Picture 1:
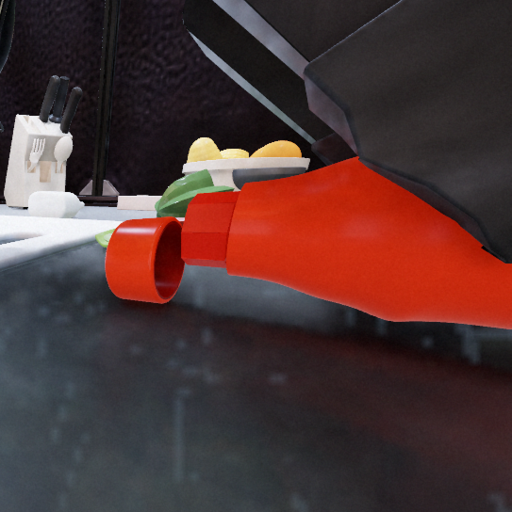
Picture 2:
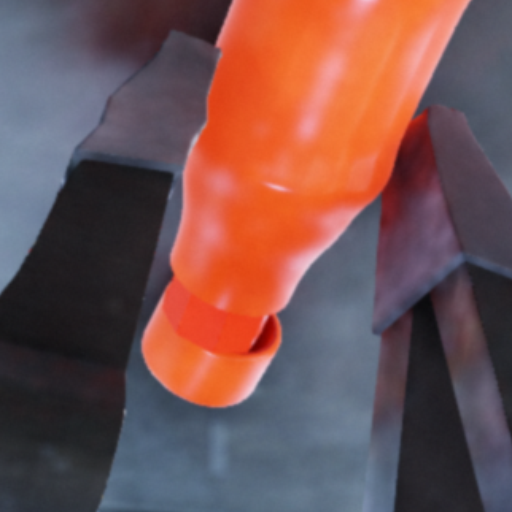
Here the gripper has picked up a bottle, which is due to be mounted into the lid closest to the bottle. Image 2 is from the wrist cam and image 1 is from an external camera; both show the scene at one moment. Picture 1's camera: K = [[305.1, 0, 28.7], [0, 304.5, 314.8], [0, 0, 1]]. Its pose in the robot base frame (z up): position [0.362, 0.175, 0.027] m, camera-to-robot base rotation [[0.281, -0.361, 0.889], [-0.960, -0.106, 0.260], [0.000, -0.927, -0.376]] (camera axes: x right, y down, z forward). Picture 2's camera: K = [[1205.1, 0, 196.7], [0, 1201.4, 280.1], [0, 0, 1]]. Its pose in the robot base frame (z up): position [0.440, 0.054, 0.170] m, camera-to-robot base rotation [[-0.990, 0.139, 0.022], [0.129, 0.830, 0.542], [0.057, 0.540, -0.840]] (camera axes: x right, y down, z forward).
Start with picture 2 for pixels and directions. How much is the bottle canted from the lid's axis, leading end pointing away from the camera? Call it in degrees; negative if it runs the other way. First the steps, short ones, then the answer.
If it were straight, the bottle would be seen about 53° from end-on
It's seen about 55° from end-on
Its tail end leans 55 - 53 = 2° further from the camera, so its leading end points nearer to the camera
Answer: -2
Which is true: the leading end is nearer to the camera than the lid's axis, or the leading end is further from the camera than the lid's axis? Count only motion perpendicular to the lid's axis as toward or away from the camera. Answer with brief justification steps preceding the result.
Picture 2: leading end at (211, 320), lid at (224, 312)
Picture 1: leading end at (192, 230), lid at (170, 261)
Let g be the gap along the axis, d the offset away from picture 2's camera, and s the offset to the right in picture 2
s ≈ -1.3 mm
In picture 2 it looks -2.1 mm out along the axis: 0.8 g + 0.6 d = -2.1
In picture 1 it looks -7.2 mm across the axis (down is positive): 0.98 d - 0.18 s = -7.2
Solving: g = 3.1 mm, d = -7.6 mm
Answer: nearer
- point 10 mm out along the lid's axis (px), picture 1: (218, 262)
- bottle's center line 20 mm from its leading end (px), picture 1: (307, 231)
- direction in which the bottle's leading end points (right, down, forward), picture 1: [-0.74, -0.19, 0.64]
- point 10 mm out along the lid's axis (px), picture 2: (249, 267)
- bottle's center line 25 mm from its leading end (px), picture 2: (267, 188)
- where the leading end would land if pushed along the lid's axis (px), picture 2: (203, 334)
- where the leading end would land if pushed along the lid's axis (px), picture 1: (178, 230)
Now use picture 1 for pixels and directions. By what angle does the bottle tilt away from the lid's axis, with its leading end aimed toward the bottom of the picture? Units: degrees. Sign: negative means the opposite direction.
-3
